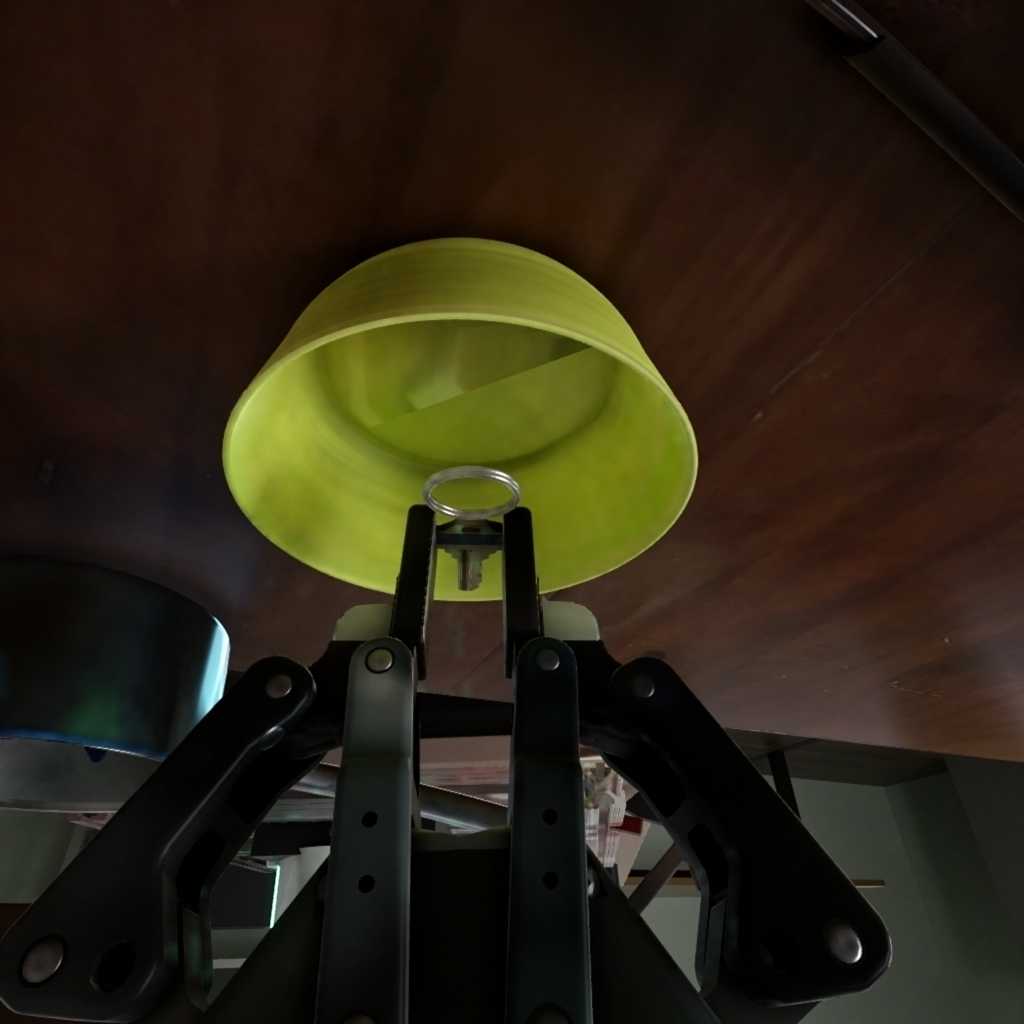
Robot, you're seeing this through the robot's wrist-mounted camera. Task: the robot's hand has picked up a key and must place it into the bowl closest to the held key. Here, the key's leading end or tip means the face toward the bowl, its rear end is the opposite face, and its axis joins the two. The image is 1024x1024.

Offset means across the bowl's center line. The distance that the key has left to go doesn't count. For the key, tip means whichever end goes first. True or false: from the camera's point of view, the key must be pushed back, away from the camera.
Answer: True
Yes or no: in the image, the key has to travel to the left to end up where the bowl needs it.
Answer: Yes
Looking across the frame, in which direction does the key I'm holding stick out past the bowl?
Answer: To the right.
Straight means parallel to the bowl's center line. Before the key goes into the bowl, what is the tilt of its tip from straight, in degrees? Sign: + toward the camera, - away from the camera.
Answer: +8°
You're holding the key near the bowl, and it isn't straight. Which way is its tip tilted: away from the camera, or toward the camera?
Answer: toward
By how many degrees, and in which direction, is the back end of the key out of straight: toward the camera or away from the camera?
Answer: 8°, away from the camera
